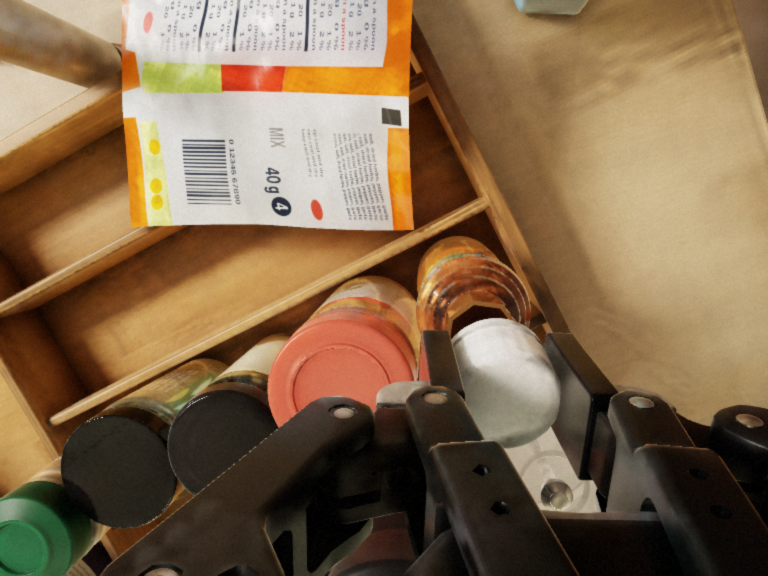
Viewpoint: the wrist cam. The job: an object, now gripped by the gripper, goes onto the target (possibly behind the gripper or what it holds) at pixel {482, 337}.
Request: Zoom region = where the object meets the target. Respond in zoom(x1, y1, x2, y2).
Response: zoom(390, 250, 610, 470)
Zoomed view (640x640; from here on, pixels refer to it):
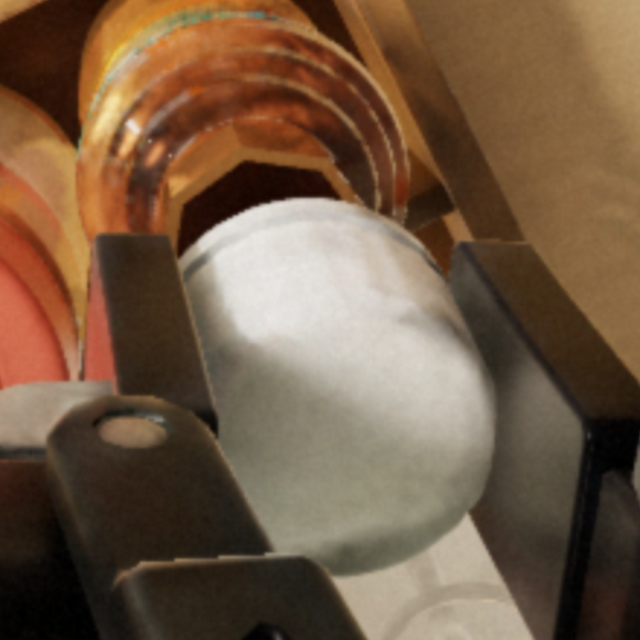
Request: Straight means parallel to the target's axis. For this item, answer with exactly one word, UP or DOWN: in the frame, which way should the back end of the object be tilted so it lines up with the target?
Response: UP
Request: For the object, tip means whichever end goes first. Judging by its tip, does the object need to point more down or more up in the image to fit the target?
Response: down
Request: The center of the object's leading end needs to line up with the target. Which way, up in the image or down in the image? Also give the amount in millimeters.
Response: 3.3 mm up
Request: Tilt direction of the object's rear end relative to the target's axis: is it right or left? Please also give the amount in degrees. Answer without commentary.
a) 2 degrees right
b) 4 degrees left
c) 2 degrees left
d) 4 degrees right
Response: d
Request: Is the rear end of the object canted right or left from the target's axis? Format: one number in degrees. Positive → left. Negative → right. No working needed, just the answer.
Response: -4
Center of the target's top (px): x=268, y=254
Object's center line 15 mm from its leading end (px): x=329, y=415
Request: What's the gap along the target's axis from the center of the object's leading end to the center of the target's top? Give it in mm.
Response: Unclear from nearly end-on: roughly 9 to 30 mm. A look from the side would settle it.
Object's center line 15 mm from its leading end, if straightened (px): x=318, y=388
